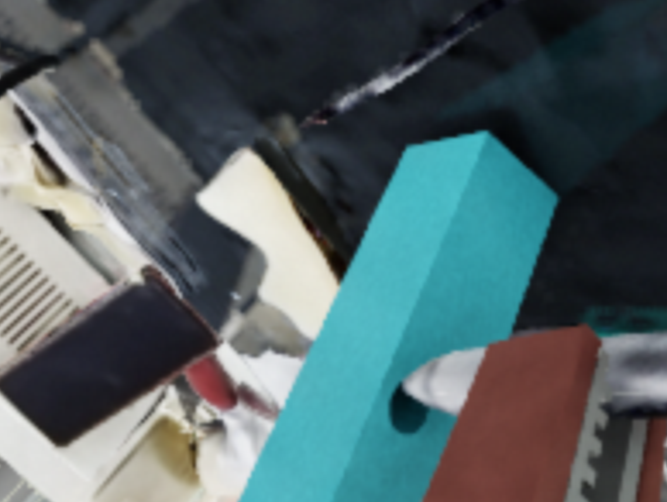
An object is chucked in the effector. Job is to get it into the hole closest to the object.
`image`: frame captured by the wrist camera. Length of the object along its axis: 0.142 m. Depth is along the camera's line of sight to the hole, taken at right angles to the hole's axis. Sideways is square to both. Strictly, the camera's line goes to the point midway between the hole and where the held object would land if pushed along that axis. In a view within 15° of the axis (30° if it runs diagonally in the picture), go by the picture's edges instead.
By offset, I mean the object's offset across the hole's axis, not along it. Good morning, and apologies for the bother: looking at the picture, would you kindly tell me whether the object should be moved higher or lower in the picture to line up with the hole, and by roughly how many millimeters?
Lower, by 3.4 mm

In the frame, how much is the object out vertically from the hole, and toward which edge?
3.4 mm, toward the top edge

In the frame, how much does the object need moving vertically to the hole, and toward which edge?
3.4 mm, toward the bottom edge

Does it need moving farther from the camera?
Yes.

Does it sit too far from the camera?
No.

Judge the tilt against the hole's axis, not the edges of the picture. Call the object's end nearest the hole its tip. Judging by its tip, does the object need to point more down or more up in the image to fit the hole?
up
